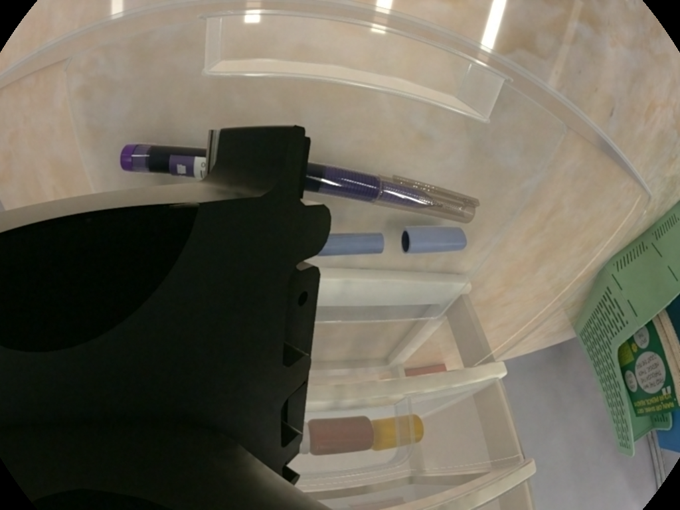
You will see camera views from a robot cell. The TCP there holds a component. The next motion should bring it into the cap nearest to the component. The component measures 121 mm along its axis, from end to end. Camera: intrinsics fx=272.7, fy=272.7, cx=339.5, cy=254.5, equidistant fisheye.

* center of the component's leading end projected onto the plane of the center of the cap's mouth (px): (409, 241)
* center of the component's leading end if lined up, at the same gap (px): (377, 242)
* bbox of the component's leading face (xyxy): [375, 232, 384, 253]
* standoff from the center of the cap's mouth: 13 mm
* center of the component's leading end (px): (379, 242)
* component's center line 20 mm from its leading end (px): (334, 244)
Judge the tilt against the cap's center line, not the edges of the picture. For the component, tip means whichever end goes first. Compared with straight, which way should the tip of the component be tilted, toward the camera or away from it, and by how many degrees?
Toward the camera, 7°
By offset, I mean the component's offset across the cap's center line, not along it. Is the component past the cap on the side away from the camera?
No
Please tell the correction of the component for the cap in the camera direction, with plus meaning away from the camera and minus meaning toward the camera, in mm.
+5 mm
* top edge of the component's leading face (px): (379, 232)
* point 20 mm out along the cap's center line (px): (362, 243)
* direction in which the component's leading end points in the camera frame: [0.97, -0.04, 0.25]
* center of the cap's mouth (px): (405, 241)
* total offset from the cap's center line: 5 mm
